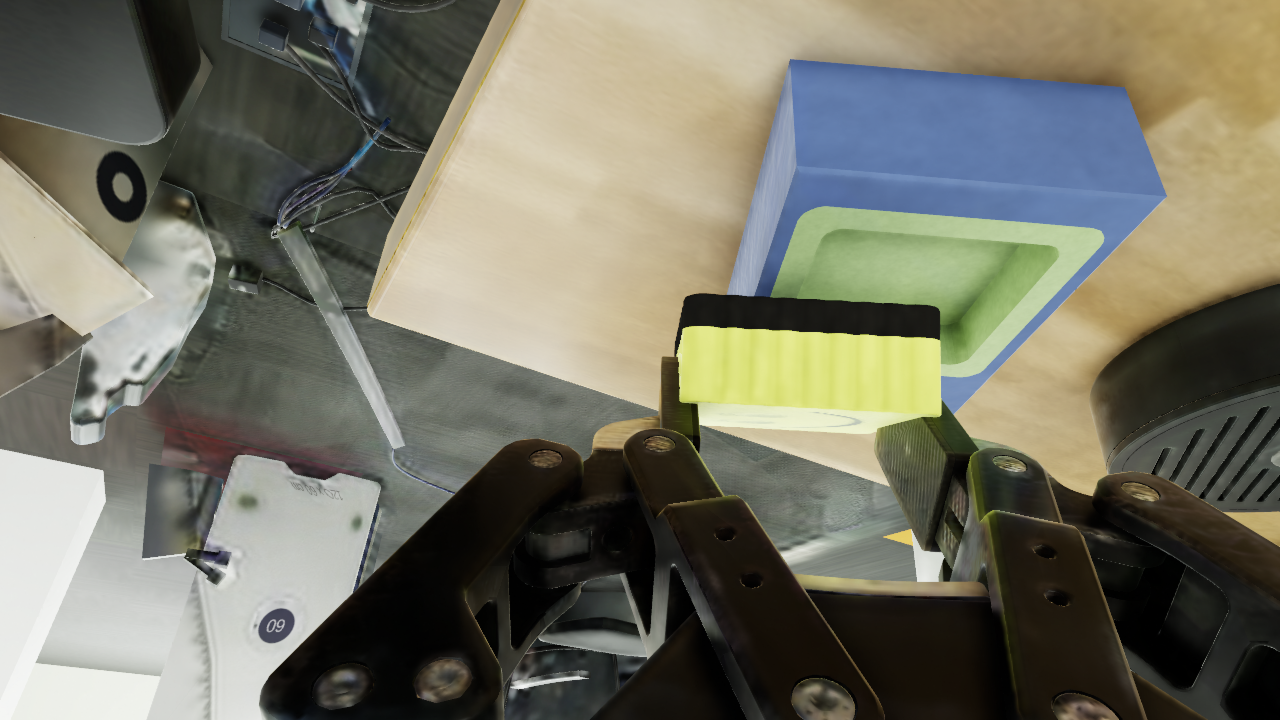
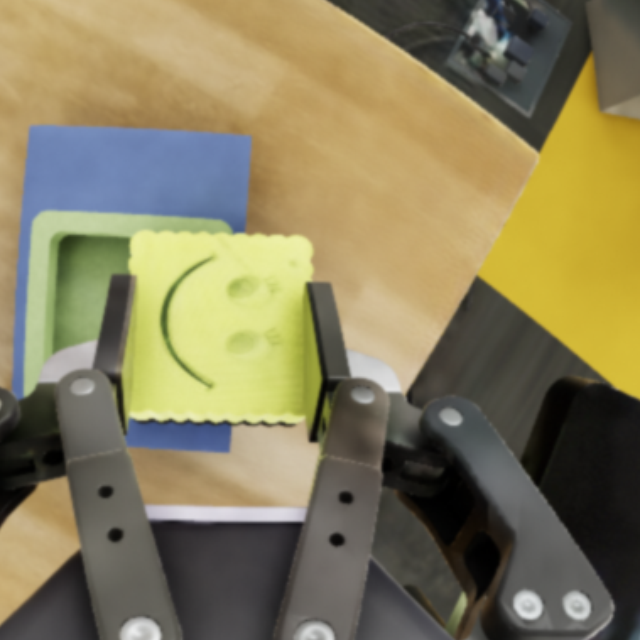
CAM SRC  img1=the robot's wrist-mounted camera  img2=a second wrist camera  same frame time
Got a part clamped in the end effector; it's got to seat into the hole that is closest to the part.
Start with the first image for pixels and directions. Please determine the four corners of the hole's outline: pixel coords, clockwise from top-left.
[826, 227], [1068, 246], [963, 365], [774, 351]
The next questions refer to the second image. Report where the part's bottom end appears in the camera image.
[217, 340]
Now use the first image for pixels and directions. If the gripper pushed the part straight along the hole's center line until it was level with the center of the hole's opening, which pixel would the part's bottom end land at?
[788, 284]
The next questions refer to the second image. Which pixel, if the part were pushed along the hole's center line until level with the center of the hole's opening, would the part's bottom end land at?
[216, 337]
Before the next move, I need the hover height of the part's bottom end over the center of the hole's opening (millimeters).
11.6 mm
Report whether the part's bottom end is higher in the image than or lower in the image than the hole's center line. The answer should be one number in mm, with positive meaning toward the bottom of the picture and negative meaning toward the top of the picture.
6.6
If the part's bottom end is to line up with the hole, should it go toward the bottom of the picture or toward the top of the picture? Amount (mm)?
Up, 6.6 mm
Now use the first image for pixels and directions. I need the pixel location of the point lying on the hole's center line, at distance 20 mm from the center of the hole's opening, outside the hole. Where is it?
[913, 378]
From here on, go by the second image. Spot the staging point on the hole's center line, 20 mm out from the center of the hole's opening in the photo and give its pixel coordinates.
[117, 319]
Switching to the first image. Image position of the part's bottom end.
[790, 326]
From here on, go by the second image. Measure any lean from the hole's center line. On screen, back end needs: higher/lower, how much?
Lower, 20°
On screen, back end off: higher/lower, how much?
Higher, 20°
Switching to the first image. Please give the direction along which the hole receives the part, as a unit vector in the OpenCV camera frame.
[0.06, -0.87, 0.50]
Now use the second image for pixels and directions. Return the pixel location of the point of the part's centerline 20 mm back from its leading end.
[220, 320]
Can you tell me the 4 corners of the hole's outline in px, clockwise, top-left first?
[50, 230], [212, 239], [202, 403], [42, 392]
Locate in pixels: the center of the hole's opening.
[125, 316]
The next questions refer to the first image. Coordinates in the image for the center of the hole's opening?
[903, 305]
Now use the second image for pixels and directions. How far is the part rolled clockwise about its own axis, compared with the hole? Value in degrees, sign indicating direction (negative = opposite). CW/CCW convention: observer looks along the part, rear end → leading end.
-2
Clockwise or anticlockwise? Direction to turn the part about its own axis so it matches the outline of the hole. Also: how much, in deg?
Clockwise, 2°
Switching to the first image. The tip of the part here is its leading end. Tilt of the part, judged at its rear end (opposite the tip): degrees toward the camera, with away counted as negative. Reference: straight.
-19°
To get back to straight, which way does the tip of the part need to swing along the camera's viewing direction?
Away from the camera
